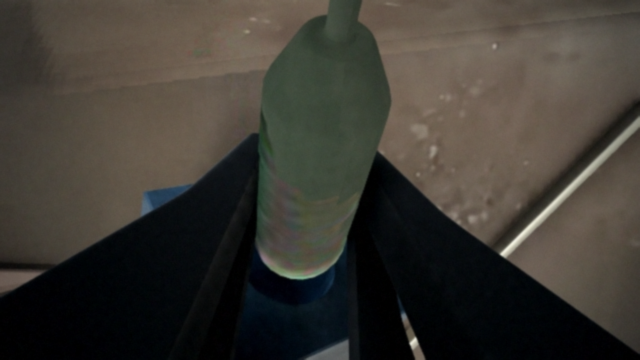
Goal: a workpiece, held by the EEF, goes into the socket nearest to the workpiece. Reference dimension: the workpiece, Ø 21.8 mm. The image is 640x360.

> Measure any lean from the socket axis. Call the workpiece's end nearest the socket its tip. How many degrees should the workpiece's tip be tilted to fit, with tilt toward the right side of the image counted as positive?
-7°
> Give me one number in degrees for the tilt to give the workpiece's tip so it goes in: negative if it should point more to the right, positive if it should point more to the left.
+7°
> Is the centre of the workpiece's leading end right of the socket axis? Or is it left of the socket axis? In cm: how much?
0.02 cm right
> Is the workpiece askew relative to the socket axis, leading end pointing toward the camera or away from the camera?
away
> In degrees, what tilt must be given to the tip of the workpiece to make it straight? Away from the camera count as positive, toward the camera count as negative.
-15°
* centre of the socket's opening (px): (288, 260)
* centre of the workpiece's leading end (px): (297, 241)
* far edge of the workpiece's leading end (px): (312, 208)
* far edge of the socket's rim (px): (303, 227)
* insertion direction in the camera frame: [-0.32, 0.70, 0.64]
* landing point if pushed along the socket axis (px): (288, 260)
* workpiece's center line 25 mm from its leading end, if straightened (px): (332, 167)
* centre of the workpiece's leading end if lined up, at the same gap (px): (297, 241)
